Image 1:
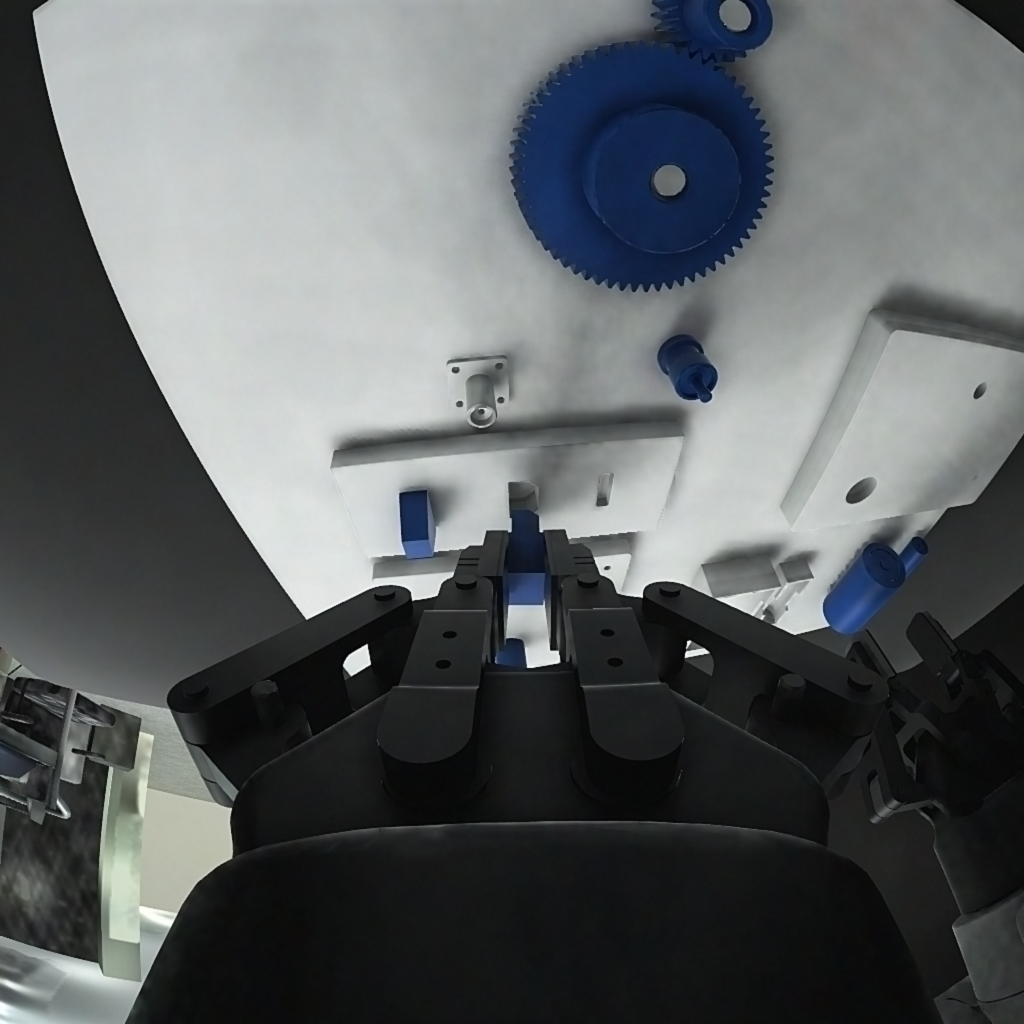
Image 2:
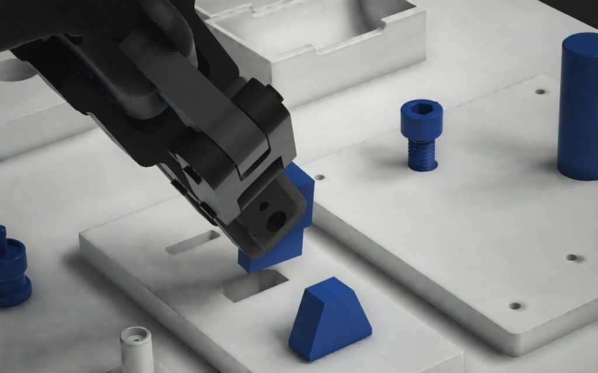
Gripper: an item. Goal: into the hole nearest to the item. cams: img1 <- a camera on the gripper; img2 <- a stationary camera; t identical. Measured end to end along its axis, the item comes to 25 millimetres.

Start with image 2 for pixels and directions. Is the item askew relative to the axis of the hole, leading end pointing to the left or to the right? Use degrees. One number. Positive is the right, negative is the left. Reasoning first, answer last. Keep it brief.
Leading end at (266, 255)
10 mm back along its center line: (268, 226)
If it were straight, that would be at (265, 225)
The difference has a component of 2.9 px to the right
At about 3.62 px/mm, that's 2.9 / 3.62 = 0.8 mm
Its back end leans asin(0.8 / 10) = 5° that way, so its leading end points to the left
Answer: -5

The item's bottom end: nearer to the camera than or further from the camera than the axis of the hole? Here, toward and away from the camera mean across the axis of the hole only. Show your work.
Image 2: leading end at (266, 255), hole at (251, 283)
Image 1: leading end at (525, 525), hole at (523, 500)
Let g be the gap along the axis, d the offset away from image 2's camera, and s the offset to the right in image 2
s ≈ 4.5 mm
In image 2 it looks 7.5 mm out along the axis: 0.84 g + 0.54 d = 7.5
In image 1 it looks -0.9 mm across the axis (right is positive): 0.78 d - 0.63 s = -0.9
Solving: g = 7.3 mm, d = 2.5 mm
Answer: further

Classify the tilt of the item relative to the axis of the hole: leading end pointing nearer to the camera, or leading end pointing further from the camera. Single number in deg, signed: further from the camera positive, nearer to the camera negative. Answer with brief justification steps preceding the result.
If it were straight, the item would be seen about 58° from end-on
It's seen about 54° from end-on
Its back end leans 58 - 54 = 4° nearer to the camera, so its leading end points further from the camera
Answer: 4

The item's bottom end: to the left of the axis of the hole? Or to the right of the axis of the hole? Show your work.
Leading end at (266, 255), hole at (251, 283)
Gap along the axis ≈ 7.3 mm
Pushed straight in, it lands at (267, 277)
Its miss has a component of 16.2 px to the right
Scale that way ≈ 3.56 px/mm
Offset = 16.2 / 3.56 = 4.6 mm
Answer: right

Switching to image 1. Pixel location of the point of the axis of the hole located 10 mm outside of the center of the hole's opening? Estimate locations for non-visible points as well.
(527, 522)

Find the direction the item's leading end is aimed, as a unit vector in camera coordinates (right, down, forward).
[0.00, -0.79, 0.62]

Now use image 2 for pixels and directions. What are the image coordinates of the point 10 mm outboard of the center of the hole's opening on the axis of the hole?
(250, 253)

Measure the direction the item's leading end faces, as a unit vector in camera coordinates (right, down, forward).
[-0.06, 0.83, 0.56]

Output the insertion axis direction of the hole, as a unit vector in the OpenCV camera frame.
[0.03, 0.86, 0.50]

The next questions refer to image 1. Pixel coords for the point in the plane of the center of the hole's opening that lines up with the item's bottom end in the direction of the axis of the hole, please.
(522, 509)
